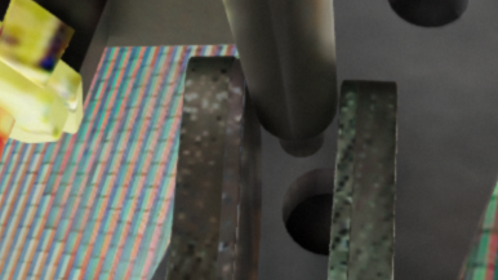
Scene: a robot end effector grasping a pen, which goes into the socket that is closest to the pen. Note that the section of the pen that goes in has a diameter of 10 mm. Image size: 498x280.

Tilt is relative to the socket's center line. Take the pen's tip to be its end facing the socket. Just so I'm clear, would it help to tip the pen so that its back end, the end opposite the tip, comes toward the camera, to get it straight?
No
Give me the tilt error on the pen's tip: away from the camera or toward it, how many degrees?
Away from the camera, 3°
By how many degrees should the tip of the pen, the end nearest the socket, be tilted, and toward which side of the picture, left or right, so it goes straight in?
2° to the left
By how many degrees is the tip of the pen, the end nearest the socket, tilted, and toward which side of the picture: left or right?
2° to the right
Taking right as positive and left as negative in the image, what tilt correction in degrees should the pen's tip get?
-2°
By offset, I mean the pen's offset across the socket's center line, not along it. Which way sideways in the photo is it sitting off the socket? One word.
left
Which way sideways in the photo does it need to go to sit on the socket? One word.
right
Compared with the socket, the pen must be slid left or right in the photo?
Right
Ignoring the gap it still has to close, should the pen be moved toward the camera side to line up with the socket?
Yes
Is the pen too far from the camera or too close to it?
Too far from the camera, by 1.9 mm.
